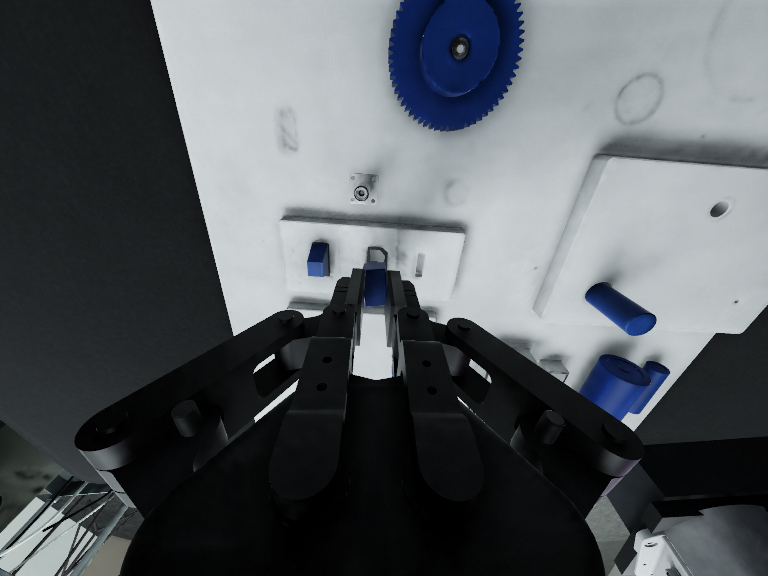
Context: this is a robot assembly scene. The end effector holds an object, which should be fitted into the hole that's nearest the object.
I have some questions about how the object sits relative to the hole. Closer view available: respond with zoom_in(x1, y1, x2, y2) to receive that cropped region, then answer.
zoom_in(330, 230, 430, 330)
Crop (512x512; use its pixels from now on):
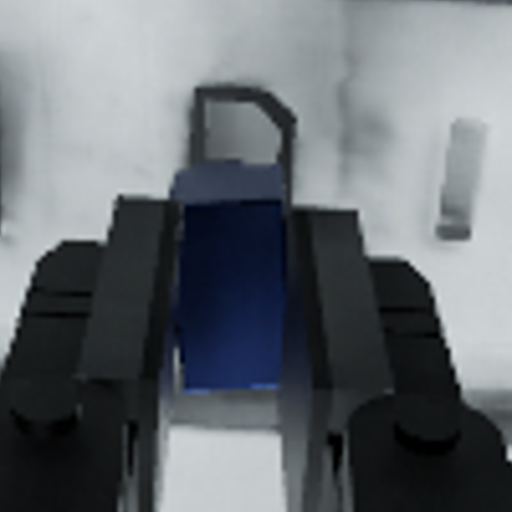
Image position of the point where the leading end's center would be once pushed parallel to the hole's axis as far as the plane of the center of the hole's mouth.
(240, 186)
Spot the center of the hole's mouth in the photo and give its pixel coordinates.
(240, 169)
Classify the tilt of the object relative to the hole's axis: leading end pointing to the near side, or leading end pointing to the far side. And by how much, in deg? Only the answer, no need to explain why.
far side, 9°
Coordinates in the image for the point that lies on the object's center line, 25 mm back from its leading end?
(231, 297)
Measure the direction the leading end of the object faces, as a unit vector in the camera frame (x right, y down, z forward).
[0.00, -0.33, 0.94]
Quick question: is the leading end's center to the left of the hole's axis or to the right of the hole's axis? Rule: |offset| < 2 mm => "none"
none
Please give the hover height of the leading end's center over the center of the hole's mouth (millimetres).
13 mm
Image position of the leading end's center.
(237, 229)
